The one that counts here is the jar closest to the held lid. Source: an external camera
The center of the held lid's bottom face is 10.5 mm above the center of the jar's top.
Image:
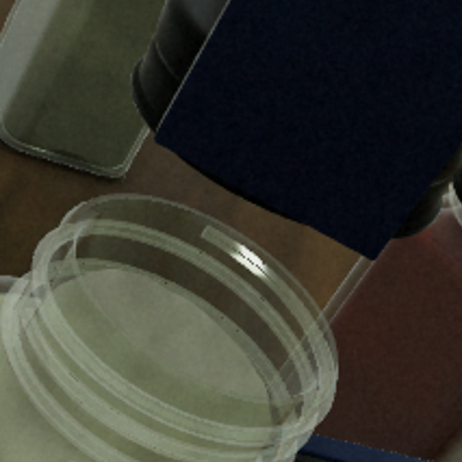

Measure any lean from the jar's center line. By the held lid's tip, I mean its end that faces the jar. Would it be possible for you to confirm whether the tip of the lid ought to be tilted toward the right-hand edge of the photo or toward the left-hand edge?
It ought to be tilted toward the left-hand edge.
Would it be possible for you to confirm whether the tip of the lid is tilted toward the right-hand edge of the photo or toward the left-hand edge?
It is tilted toward the right-hand edge.
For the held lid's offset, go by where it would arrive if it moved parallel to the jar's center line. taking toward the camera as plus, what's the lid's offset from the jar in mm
-24.0 mm
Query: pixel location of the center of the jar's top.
(206, 292)
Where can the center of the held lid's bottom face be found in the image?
(286, 142)
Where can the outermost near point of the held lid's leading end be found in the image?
(246, 203)
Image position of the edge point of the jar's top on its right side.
(341, 379)
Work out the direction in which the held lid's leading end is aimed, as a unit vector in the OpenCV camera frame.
[-0.37, 0.76, 0.54]
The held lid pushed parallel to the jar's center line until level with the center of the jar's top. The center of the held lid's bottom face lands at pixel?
(244, 207)
